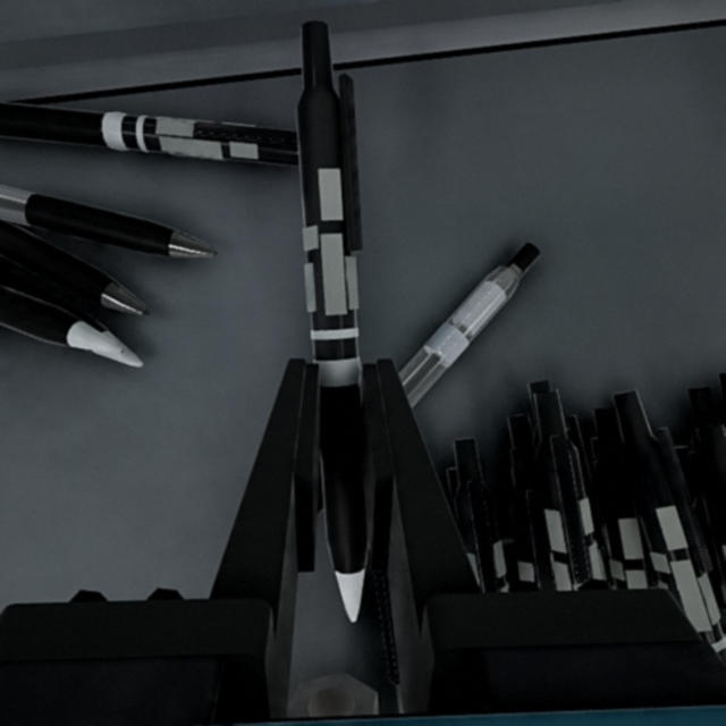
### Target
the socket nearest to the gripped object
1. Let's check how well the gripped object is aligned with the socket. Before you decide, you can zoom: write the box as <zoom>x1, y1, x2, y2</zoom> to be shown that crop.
<zoom>190, 416, 500, 726</zoom>
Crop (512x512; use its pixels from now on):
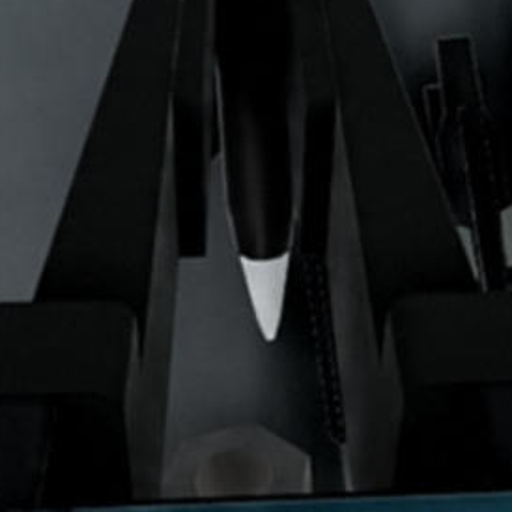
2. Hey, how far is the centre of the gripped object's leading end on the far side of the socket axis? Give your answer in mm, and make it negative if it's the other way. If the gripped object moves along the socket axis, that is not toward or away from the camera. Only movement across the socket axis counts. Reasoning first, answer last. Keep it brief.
Leading end at (270, 337), socket at (233, 477)
Gap along the axis ≈ 17.2 mm
Pushed straight in, it lands at (275, 438)
Its miss has a component of 34.3 px further from the camera
Scale that way ≈ 4.93 px/mm
Offset = 34.3 / 4.93 = 7.0 mm
Answer: 7.0
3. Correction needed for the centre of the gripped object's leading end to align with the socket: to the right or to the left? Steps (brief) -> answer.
Leading end at (270, 337), socket at (233, 477)
Gap along the axis ≈ 17.2 mm
Pushed straight in, it lands at (275, 438)
Its miss has a component of 43.9 px to the right
Scale that way ≈ 6.52 px/mm
Offset = 43.9 / 6.52 = 6.7 mm
Answer: left
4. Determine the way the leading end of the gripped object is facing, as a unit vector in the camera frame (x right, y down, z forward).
[0.06, 0.99, 0.12]
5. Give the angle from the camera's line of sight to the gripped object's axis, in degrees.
56
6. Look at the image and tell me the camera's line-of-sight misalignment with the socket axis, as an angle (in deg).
50
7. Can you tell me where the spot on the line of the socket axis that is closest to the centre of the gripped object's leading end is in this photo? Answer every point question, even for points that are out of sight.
(227, 370)
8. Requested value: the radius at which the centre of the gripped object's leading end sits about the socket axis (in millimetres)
9.7
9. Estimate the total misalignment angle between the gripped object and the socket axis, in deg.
1
